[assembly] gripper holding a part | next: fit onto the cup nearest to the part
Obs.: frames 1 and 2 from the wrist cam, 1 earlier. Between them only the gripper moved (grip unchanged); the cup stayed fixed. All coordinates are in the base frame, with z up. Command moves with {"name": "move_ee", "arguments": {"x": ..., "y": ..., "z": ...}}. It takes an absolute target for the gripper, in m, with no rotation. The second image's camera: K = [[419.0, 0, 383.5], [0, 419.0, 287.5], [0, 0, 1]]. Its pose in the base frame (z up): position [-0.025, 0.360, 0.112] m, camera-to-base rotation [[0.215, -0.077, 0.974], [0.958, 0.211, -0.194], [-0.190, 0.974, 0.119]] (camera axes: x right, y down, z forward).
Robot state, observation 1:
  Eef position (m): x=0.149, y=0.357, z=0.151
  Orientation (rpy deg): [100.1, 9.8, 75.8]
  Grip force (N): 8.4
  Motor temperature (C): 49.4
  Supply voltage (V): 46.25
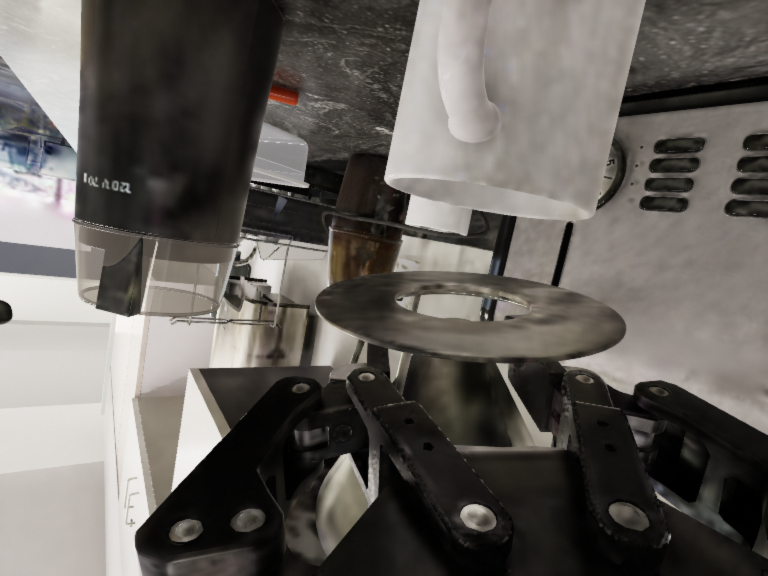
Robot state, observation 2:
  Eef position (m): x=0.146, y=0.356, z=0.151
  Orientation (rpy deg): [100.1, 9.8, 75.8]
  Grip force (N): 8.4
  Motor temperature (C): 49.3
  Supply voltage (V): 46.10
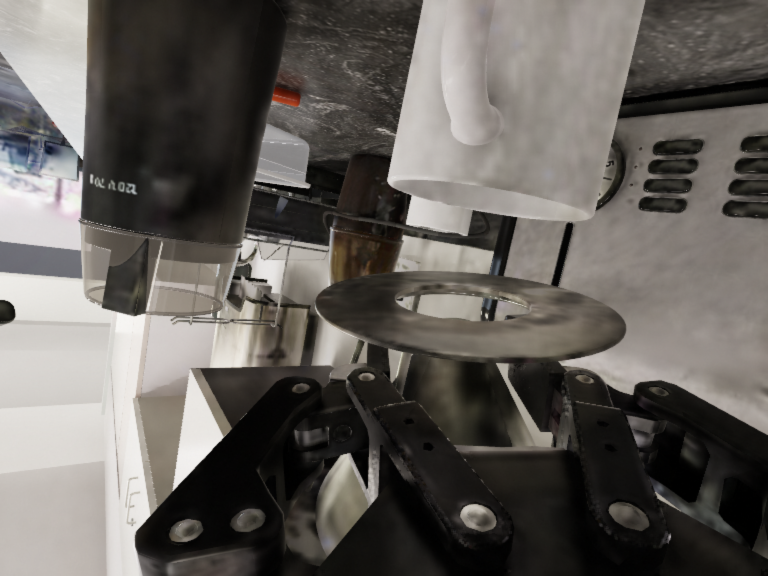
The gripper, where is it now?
x=0.146, y=0.356, z=0.151
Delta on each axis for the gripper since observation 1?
x=-0.003, y=-0.001, z=0.000
